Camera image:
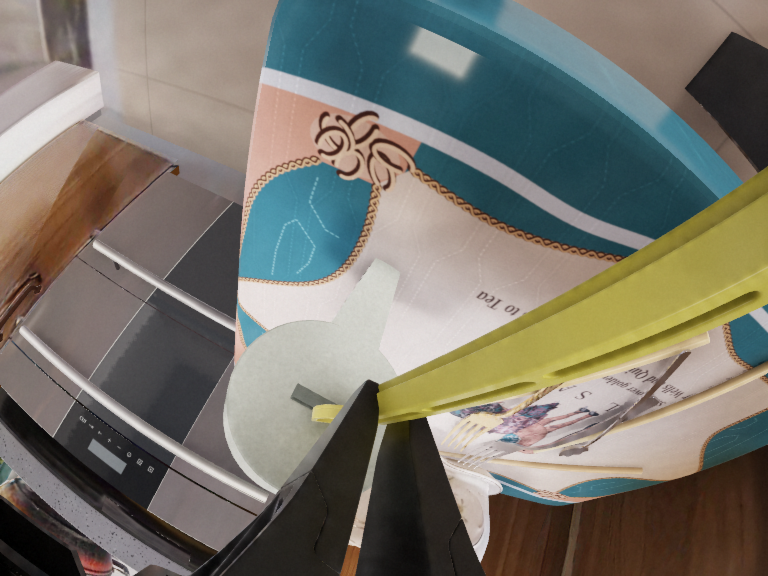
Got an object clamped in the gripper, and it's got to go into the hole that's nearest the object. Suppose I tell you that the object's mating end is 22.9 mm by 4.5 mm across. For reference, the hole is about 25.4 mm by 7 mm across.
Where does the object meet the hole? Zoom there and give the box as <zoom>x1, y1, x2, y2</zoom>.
<zoom>240, 280, 490, 530</zoom>
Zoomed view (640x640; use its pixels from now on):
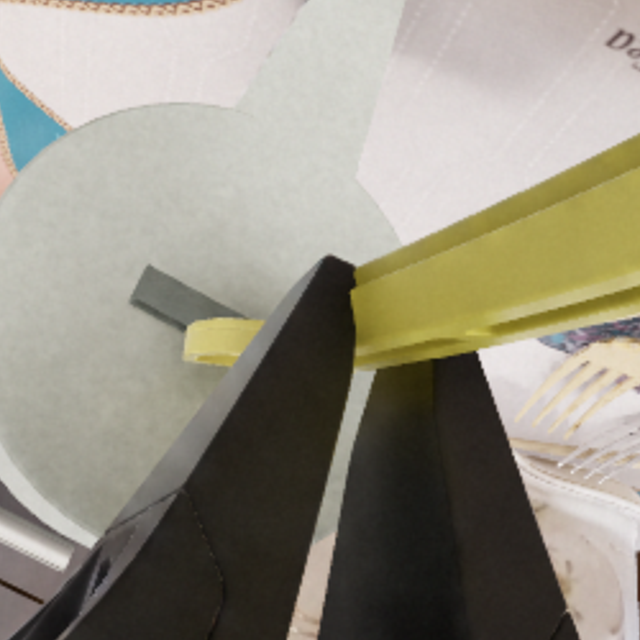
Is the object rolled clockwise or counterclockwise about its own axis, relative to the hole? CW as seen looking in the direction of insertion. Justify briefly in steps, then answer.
Across its leading end, its midline runs from (249, 371) to (252, 342)
Matched to the hole, that would run from (244, 370) to (256, 343)
So it's rolled about 18° counterclockwise
=> counterclockwise
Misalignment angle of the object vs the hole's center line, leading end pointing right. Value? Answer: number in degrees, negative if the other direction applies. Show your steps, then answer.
Leading end at (250, 356)
50 mm back along its center line: (386, 318)
If it were straight, that would be at (405, 267)
The difference has a component of 17.5 px left
At about 8.91 px/mm, that's 17.5 / 8.91 = 2.0 mm
Its back end leans asin(2.0 / 50) = 2° that way, so its leading end points right
=> 2
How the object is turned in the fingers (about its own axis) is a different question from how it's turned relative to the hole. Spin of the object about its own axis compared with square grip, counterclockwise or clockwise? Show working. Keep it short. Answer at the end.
Across its leading end, its midline runs from (249, 371) to (252, 342)
Square in the fingers, that would run from (245, 370) to (256, 343)
So it's rolled about 14° counterclockwise
=> counterclockwise
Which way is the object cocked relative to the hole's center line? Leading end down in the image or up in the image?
up
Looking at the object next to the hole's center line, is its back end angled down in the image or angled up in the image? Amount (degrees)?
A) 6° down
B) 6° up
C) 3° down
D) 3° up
A
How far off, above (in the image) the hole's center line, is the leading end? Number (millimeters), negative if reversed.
-4.9
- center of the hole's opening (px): (212, 323)
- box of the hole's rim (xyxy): [127, 263, 294, 381]
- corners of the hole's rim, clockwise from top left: (147, 263), (294, 342), (278, 381), (127, 302)
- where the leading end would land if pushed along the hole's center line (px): (246, 359)
